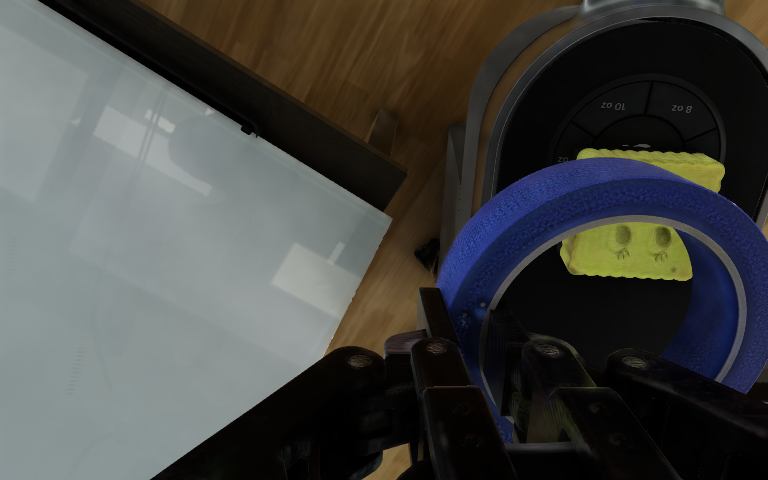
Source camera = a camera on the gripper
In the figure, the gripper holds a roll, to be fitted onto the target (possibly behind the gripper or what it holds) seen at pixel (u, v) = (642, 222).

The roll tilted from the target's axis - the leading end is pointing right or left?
Left

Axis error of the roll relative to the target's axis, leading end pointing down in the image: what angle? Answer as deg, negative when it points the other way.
2.7

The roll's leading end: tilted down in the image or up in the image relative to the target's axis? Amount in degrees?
2.7° down

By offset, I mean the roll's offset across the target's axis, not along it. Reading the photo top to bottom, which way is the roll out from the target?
Toward the bottom

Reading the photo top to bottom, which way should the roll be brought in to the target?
Toward the top

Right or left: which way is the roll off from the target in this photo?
It's off to the left.
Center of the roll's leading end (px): (580,304)
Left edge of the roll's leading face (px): (432,305)
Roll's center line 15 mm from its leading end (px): (598,326)
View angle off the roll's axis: 35.5°
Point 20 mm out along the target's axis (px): (663,243)
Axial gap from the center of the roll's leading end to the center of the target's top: 36.1 mm
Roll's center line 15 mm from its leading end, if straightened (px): (593,328)
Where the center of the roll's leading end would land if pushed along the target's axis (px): (557,258)
